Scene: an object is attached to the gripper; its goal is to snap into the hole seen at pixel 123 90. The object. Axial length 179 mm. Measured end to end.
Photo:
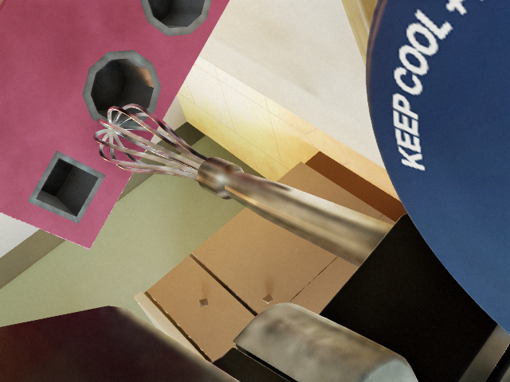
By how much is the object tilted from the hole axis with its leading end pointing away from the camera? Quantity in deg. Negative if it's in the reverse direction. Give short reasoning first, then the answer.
If it were straight, the object would be seen about 22° from end-on
It's seen about 27° from end-on
Its back end leans 27 - 22 = 5° away from the camera, so its leading end points toward the camera
Answer: -5
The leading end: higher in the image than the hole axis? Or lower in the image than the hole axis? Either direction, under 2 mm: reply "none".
Lower
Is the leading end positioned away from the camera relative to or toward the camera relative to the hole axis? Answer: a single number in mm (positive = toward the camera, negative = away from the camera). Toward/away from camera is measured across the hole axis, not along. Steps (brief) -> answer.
Leading end at [111, 128], hole at [123, 90]
Gap along the axis ≈ 15.7 mm
Pushed straight in, it lands at [95, 120]
Its miss has a component of 15.0 px toward the camera
Scale that way ≈ 2.93 px/mm
Offset = 15.0 / 2.93 = 5.1 mm
Answer: 5.1
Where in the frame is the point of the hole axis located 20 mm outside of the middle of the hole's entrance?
[146, 98]
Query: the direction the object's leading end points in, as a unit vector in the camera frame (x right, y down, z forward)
[-0.61, -0.27, 0.75]
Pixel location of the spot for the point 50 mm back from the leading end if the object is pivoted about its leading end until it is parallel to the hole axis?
[183, 164]
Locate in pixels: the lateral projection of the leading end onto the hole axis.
[141, 96]
